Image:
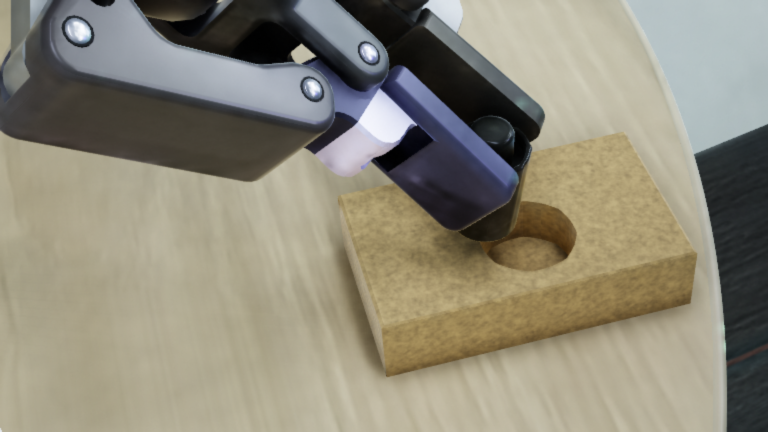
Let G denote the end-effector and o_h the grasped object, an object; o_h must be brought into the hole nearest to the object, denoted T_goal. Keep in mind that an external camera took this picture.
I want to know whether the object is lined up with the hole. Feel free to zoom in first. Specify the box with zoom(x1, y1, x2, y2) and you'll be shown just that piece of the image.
zoom(330, 40, 630, 340)
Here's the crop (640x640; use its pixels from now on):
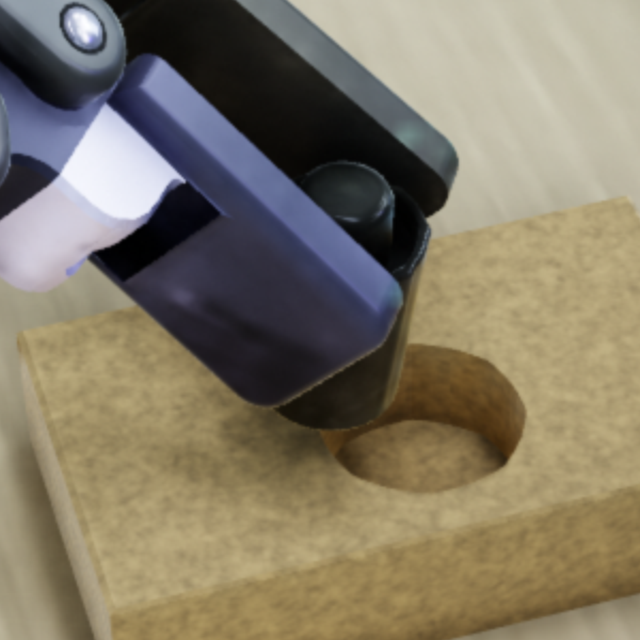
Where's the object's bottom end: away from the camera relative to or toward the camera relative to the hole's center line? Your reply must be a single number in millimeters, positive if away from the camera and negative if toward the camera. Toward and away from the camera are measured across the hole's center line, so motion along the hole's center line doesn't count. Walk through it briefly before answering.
Lower end at [327, 379], hole at [421, 416]
Gap along the axis ≈ 5.1 mm
Pushed straight in, it lands at [327, 411]
Its miss has a component of 5.9 px away from the camera
Scale that way ≈ 6.47 px/mm
Offset = 5.9 / 6.47 = 0.9 mm
Final answer: 0.9
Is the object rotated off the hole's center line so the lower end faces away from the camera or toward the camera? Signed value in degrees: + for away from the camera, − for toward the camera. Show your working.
Lower end at [327, 379]
20 mm back along its center line: [340, 250]
If it were straight, that would be at [323, 244]
The difference has a component of 5.5 px toward the camera
At about 6.44 px/mm, that's 5.5 / 6.44 = 0.9 mm
Its upper end leans asin(0.9 / 20) = 3° that way, so its lower end points away from the camera
Final answer: 3
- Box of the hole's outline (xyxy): [316, 343, 526, 493]
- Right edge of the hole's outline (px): [527, 416]
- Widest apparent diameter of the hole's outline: 210 px
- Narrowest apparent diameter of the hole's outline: 148 px
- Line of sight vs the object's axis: 43°
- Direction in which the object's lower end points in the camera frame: [-0.01, 0.68, 0.74]
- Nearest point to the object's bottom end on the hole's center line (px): [421, 384]
